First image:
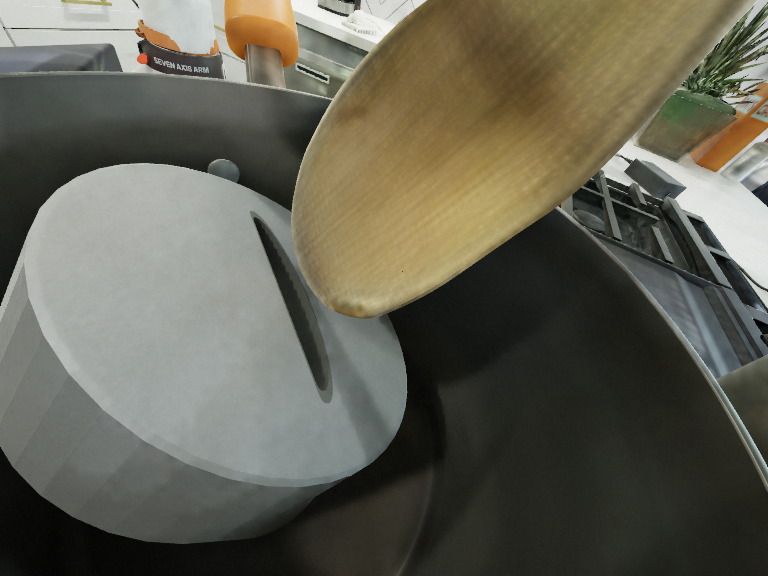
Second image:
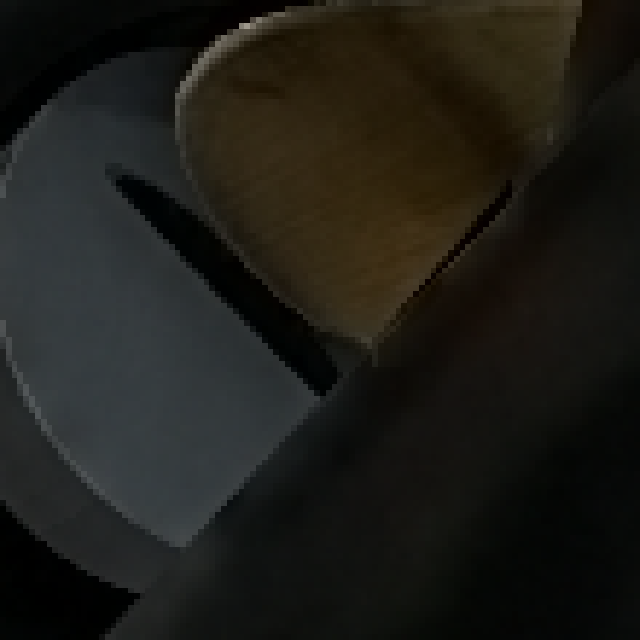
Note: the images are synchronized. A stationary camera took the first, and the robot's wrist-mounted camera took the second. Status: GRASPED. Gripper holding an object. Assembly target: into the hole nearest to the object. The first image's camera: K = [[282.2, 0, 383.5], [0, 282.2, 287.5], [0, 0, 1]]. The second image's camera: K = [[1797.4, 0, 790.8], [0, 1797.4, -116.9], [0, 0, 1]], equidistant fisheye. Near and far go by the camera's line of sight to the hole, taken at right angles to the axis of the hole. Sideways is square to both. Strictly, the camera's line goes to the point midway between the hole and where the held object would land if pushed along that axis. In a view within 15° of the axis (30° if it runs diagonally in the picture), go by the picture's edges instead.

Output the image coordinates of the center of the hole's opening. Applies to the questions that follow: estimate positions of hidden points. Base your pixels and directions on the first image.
(293, 290)
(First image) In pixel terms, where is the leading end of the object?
(302, 260)
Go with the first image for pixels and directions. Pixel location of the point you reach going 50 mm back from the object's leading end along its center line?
(445, 130)
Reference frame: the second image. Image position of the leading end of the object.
(241, 244)
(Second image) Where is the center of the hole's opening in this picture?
(251, 296)
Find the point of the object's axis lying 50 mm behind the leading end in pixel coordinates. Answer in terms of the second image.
(424, 167)
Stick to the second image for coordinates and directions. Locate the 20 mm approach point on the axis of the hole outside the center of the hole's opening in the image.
(308, 256)
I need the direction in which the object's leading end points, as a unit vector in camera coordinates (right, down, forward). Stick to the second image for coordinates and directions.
[-0.75, 0.36, 0.55]
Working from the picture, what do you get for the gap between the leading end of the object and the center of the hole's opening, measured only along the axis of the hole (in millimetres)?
5.3 mm
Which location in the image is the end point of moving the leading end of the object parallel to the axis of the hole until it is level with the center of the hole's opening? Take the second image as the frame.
(227, 254)
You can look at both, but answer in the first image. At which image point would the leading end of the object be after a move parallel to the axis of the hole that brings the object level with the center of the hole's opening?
(291, 272)
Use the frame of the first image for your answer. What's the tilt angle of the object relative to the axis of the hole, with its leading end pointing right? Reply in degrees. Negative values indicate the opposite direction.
-4
